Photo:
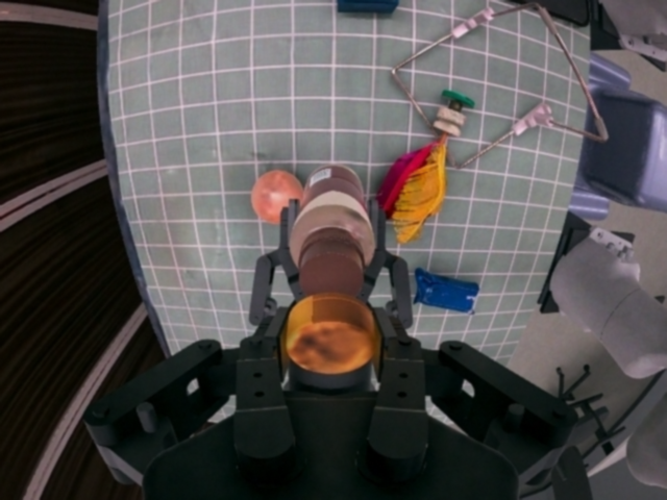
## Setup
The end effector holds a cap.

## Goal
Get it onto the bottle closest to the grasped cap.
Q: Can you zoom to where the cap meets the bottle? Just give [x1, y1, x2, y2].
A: [270, 230, 430, 390]
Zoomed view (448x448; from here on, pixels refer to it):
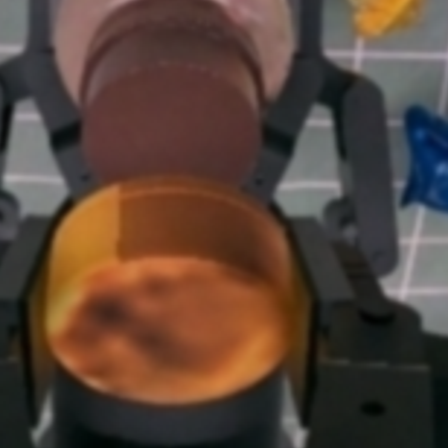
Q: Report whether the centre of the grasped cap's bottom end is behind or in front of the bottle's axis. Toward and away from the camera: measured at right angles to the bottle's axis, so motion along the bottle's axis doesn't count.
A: Behind
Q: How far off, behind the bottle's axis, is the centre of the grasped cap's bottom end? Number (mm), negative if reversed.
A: +5.7
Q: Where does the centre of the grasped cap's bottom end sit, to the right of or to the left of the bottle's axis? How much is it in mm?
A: Right, 0.2 mm
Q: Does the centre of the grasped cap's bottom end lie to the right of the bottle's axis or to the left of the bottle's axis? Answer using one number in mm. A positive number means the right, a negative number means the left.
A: +0.2
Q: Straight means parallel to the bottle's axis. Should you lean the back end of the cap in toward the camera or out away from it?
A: toward
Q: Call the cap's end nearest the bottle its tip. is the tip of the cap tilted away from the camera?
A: no
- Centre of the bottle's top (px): (170, 142)
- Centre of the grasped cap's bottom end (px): (170, 262)
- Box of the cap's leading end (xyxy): [51, 174, 288, 333]
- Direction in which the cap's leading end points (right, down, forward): [-0.01, -0.56, 0.83]
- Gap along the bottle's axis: 27.7 mm
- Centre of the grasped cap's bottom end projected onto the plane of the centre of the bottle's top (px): (171, 167)
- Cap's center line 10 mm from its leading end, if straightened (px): (169, 303)
